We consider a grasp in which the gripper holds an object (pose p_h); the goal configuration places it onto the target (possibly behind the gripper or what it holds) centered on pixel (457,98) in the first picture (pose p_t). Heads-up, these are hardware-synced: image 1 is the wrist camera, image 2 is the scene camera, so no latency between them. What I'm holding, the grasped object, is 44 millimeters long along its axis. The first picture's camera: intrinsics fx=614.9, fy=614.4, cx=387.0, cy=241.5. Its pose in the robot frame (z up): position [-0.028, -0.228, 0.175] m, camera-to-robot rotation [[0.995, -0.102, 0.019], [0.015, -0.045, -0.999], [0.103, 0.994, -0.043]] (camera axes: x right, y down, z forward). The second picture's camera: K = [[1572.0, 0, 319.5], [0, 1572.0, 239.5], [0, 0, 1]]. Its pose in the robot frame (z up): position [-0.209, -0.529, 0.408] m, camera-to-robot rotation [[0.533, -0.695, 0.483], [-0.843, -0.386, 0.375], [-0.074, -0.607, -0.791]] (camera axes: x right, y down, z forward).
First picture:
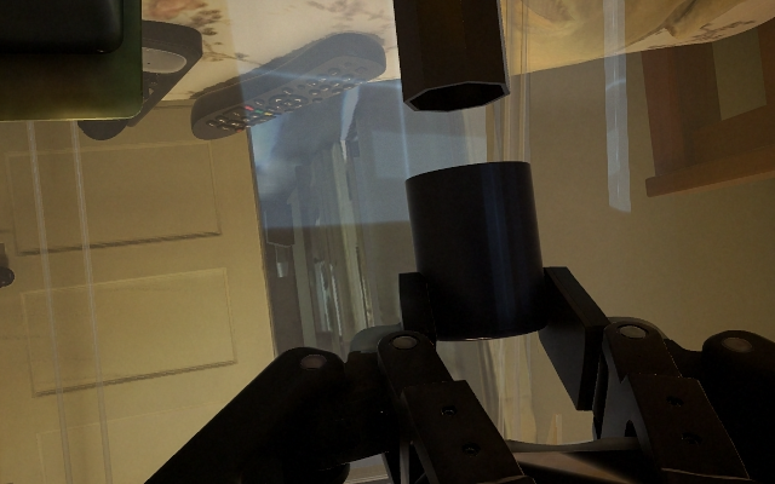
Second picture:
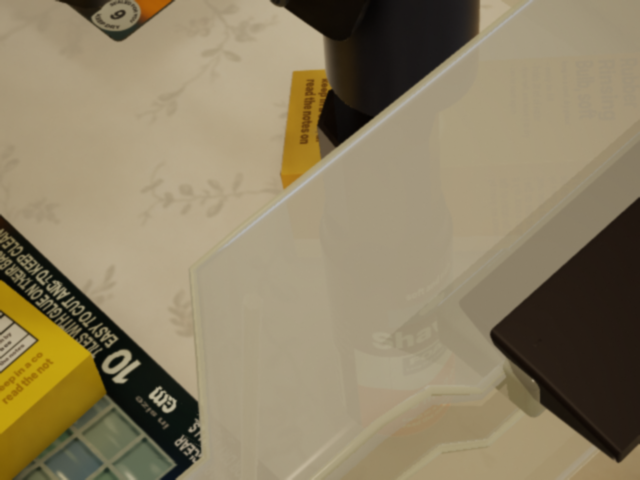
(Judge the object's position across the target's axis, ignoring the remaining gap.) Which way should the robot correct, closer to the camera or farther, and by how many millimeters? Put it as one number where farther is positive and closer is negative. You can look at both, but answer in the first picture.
-6.8 mm
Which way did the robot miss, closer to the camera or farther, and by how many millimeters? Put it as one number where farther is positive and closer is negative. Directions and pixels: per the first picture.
+6.8 mm
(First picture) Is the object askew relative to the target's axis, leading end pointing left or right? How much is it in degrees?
Left, 1°
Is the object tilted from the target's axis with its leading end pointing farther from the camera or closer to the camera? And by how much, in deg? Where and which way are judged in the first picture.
Closer, 1°
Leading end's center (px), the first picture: [466, 173]
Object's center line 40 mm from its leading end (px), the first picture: [484, 318]
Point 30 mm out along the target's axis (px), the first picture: [469, 209]
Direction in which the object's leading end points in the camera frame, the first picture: [-0.12, -0.99, 0.03]
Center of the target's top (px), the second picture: [377, 114]
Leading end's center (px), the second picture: [401, 63]
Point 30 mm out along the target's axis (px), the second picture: [371, 23]
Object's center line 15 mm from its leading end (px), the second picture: [400, 15]
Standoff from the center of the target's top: 19.5 mm
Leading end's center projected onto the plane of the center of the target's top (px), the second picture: [404, 121]
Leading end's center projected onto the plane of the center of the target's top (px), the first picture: [459, 104]
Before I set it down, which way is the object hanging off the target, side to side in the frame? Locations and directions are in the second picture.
Right
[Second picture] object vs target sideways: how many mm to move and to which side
6.3 mm, left
